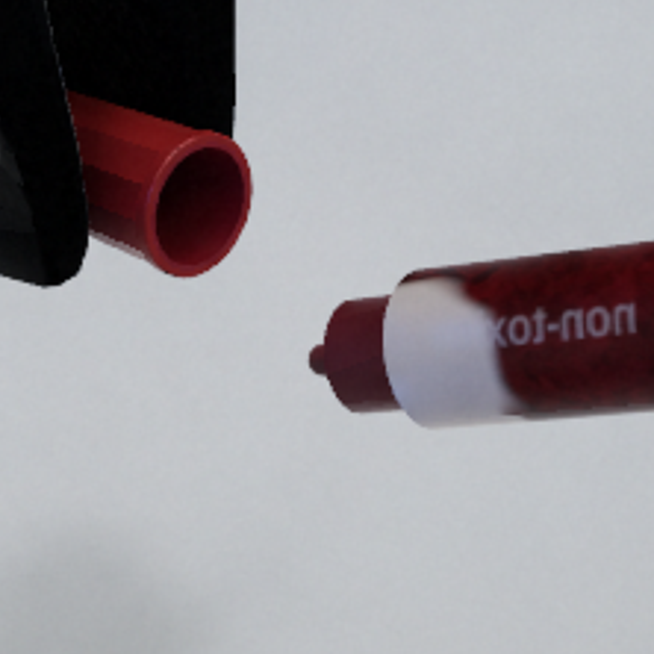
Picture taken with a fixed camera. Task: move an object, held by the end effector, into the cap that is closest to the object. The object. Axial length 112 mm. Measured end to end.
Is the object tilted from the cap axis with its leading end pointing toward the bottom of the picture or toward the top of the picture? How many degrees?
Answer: 22 deg down
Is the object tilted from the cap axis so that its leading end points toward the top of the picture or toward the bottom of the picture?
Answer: down
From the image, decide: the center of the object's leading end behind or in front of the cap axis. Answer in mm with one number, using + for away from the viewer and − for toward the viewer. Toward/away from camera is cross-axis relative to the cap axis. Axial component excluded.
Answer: -0.6
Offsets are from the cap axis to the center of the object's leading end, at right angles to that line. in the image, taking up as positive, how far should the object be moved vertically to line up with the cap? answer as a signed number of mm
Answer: +9.8 mm
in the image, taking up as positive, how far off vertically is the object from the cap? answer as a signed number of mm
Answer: -9.8 mm
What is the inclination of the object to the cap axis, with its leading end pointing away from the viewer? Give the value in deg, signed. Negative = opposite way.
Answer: 0
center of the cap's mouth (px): (200, 206)
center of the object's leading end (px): (310, 361)
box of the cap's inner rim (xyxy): [155, 147, 243, 265]
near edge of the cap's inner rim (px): (161, 190)
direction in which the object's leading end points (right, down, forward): [-0.77, 0.11, 0.62]
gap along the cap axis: 20.4 mm
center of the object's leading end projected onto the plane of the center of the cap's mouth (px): (159, 299)
